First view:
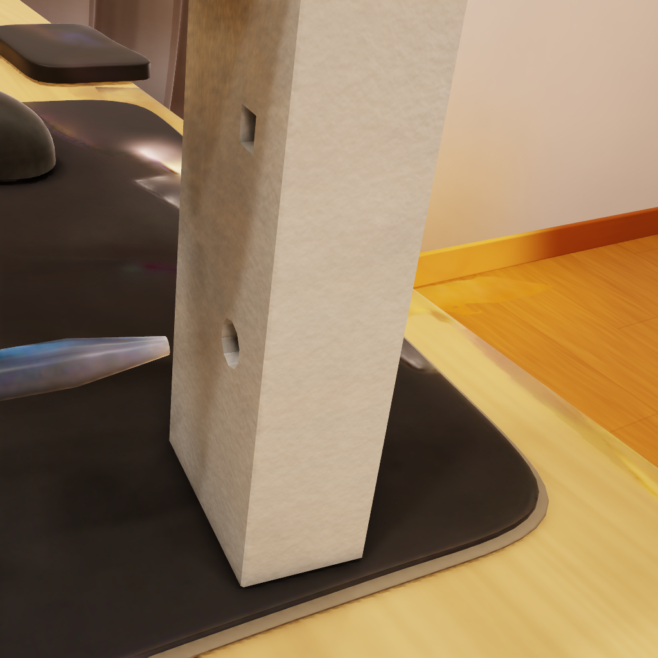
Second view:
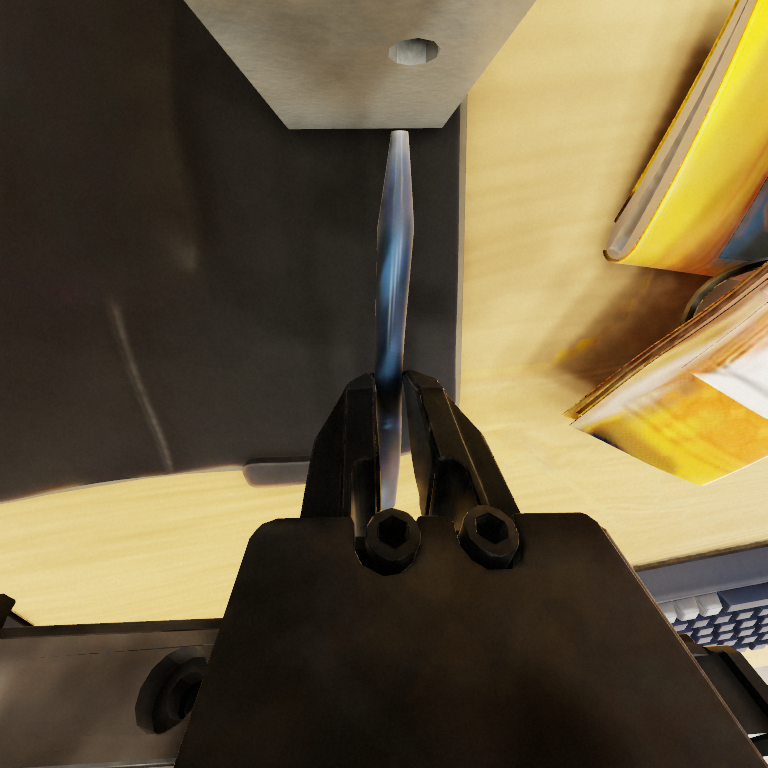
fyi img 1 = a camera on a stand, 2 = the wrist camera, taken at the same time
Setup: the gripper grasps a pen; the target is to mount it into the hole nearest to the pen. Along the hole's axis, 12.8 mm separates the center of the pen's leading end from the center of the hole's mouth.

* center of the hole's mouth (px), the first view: (230, 343)
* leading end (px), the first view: (167, 345)
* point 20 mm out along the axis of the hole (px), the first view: (136, 355)
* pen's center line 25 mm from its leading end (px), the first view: (43, 368)
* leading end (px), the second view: (399, 131)
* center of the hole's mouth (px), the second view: (413, 52)
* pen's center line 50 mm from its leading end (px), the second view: (393, 333)
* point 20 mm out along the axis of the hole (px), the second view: (411, 169)
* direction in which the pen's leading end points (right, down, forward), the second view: [0.01, -0.84, -0.55]
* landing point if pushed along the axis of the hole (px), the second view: (400, 53)
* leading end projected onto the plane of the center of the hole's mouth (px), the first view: (225, 338)
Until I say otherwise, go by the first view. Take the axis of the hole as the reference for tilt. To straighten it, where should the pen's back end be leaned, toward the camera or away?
It should be leaned toward the camera.
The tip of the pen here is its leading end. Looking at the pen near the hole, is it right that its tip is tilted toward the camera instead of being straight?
Yes
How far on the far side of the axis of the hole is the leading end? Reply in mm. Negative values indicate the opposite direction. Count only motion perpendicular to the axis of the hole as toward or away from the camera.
2.6
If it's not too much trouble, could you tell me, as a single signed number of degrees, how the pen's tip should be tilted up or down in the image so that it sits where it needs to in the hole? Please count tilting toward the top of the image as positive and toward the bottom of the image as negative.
-3.7°
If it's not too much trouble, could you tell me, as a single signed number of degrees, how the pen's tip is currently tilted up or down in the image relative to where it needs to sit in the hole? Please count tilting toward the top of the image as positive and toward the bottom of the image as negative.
+3.7°
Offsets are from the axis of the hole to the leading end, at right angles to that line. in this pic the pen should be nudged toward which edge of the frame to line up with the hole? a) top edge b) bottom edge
b
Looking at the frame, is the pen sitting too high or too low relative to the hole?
Too high
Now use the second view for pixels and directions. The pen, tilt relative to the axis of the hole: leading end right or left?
right
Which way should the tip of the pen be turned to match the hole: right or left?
Left
